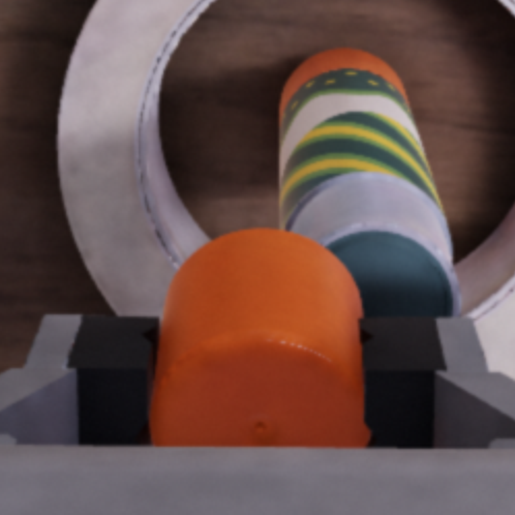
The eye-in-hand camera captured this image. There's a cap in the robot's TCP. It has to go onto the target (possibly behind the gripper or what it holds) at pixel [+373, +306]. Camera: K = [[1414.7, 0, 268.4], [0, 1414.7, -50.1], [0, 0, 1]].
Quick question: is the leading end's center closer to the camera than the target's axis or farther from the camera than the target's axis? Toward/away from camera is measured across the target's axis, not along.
closer
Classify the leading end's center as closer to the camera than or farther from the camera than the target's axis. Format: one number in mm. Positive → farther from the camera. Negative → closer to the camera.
-3.0
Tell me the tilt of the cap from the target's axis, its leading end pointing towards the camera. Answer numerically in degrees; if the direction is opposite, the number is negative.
8
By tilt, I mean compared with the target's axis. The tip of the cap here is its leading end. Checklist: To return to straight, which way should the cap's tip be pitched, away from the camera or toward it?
The tip should be pitched 8° away from the camera.
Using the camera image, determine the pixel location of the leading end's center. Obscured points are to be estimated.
(263, 315)
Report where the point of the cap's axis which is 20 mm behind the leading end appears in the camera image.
(260, 408)
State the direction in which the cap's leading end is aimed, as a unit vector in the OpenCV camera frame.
[0.01, -0.31, 0.95]
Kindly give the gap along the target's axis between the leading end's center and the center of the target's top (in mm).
7.7 mm
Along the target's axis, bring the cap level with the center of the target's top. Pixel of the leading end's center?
(263, 292)
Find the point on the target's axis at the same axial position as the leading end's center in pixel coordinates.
(377, 330)
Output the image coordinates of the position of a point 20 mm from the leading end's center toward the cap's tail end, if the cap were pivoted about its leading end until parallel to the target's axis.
(261, 386)
